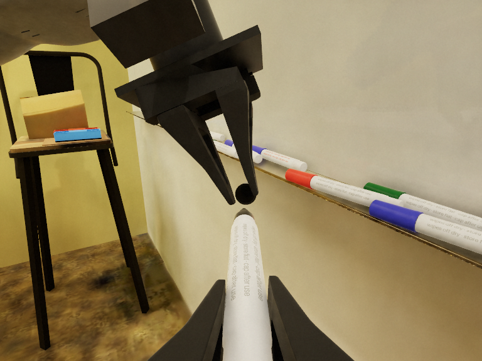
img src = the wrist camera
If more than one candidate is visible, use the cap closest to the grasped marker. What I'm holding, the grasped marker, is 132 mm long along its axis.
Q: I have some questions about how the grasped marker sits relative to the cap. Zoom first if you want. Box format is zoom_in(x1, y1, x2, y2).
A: zoom_in(190, 160, 290, 260)
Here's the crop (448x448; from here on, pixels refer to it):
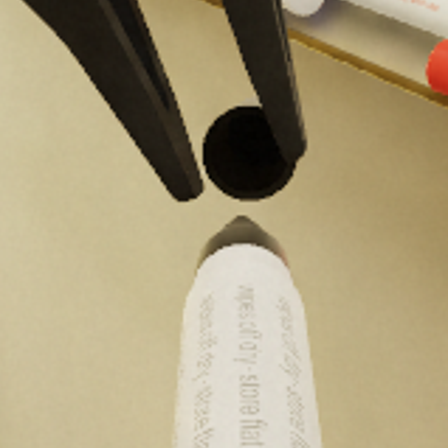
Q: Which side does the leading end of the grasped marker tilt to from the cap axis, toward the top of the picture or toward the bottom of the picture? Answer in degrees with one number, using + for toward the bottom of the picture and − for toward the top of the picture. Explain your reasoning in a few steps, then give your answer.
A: Leading end at (241, 222)
50 mm back along its center line: (245, 368)
If it were straight, that would be at (212, 291)
The difference has a component of 78.7 px toward the bottom of the picture
At about 8.25 px/mm, that's 78.7 / 8.25 = 9.5 mm
Its tail end leans asin(9.5 / 50) = 11° that way, so its leading end points toward the top of the picture
Final answer: -11
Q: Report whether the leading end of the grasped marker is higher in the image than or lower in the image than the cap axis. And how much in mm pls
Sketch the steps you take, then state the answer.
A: Leading end at (241, 222), cap at (249, 153)
Gap along the axis ≈ 35.2 mm
Pushed straight in, it lands at (254, 190)
Its miss has a component of 37.2 px toward the bottom of the picture
Scale that way ≈ 5.4 px/mm
Offset = 37.2 / 5.4 = 6.9 mm
Final answer: Lower, 6.9 mm
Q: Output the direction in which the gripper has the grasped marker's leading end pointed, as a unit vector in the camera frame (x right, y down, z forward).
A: [0.00, -0.26, 0.97]
